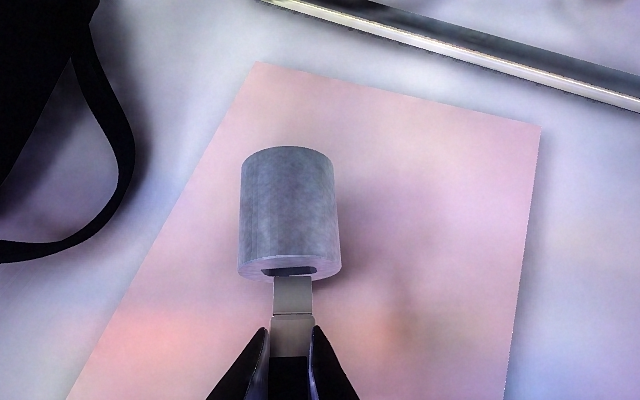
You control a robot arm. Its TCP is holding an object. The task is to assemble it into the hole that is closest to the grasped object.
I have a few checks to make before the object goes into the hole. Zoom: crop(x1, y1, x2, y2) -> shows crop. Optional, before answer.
crop(180, 180, 400, 400)
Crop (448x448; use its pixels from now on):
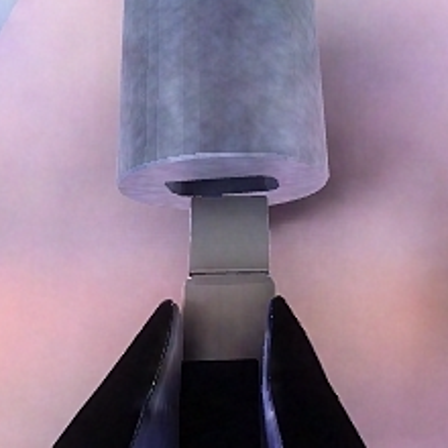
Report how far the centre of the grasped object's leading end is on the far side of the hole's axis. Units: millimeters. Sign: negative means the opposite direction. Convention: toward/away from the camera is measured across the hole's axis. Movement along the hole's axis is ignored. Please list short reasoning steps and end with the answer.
Leading end at (229, 200), hole at (224, 186)
Gap along the axis ≈ 2.3 mm
Pushed straight in, it lands at (229, 185)
Its miss has a component of 0.6 px to the near side
Scale that way ≈ 1.58 px/mm
Offset = 0.6 / 1.58 = 0.4 mm
Answer: -0.4
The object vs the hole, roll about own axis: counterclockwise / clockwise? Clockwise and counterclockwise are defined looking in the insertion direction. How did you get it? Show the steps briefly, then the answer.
Across its leading end, its midline runs from (191, 200) to (267, 199)
Matched to the hole, that would run from (191, 203) to (267, 197)
So it's rolled about 8° clockwise
Answer: clockwise
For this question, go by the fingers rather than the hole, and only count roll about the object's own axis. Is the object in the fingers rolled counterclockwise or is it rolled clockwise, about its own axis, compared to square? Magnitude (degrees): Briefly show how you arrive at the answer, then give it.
Across its leading end, its midline runs from (191, 200) to (267, 199)
Square in the fingers, that would run from (191, 202) to (267, 198)
So it's rolled about 6° clockwise
Answer: 6° clockwise
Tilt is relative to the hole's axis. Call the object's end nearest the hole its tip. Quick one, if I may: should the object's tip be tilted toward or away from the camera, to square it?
Toward
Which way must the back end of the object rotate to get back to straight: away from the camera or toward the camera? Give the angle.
Away from the camera, 8°
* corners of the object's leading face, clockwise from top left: (190, 195), (268, 194), (266, 205), (191, 206)
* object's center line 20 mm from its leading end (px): (229, 333)
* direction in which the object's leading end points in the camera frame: [-0.04, -0.83, 0.55]
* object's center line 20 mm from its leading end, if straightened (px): (232, 336)
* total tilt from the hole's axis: 8°
